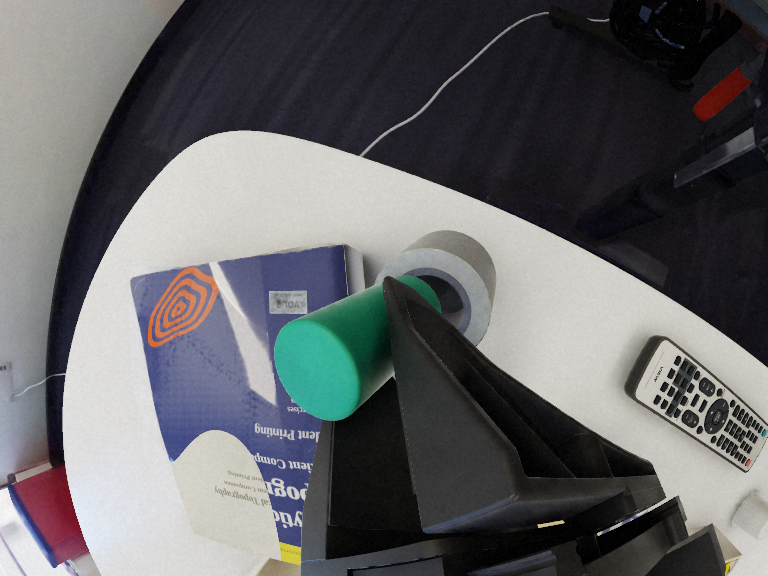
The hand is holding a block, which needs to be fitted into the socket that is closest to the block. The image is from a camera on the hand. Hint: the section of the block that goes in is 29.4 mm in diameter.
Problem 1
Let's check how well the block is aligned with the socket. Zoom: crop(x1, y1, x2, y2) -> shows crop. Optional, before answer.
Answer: crop(290, 180, 540, 430)
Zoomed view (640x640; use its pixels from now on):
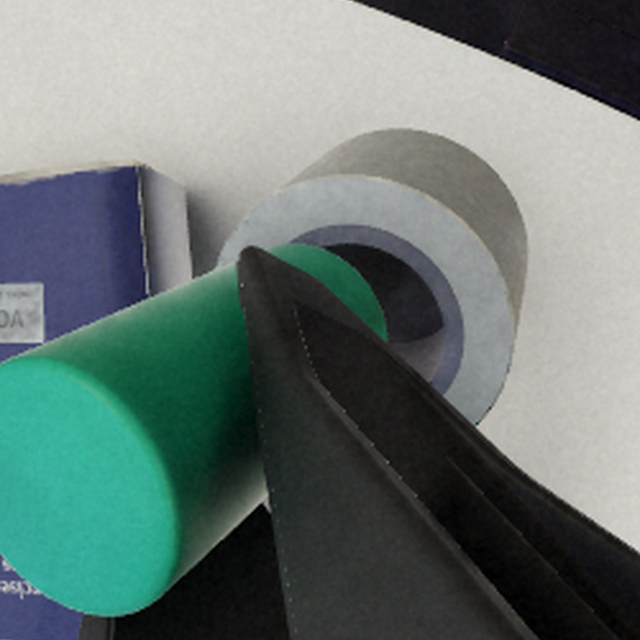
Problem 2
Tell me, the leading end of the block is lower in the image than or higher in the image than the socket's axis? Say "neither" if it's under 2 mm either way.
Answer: higher
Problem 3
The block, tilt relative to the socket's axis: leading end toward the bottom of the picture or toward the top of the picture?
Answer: down
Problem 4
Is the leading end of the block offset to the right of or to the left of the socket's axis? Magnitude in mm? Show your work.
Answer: Leading end at (302, 332), socket at (355, 330)
Gap along the axis ≈ 10.9 mm
Pushed straight in, it lands at (321, 307)
Its miss has a component of 34.6 px left
Scale that way ≈ 5.74 px/mm
Offset = 34.6 / 5.74 = 6.0 mm
So: 6.0 mm left
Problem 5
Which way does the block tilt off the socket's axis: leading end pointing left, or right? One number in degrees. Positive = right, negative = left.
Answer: 7
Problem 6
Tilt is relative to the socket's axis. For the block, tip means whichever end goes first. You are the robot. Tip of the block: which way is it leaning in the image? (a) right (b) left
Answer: a
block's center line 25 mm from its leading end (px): (225, 382)
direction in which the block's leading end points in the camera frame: [0.47, -0.21, 0.86]
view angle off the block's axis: 29°
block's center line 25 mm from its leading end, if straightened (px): (246, 406)
